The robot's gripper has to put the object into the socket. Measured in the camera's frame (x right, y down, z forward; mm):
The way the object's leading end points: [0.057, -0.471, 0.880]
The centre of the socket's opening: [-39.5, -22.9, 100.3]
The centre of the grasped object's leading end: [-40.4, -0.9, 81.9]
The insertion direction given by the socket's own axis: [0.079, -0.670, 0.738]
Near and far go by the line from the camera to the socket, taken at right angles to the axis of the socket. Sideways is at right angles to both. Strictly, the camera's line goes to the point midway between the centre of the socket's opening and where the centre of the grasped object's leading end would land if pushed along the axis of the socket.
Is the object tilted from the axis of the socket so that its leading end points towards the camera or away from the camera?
away

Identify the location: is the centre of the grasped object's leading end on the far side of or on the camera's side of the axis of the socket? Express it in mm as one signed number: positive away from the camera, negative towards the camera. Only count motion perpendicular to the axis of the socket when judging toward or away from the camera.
2.0

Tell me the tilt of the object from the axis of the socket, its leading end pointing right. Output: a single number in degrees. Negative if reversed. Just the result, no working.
8

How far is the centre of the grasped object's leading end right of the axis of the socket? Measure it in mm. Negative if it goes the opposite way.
3.6
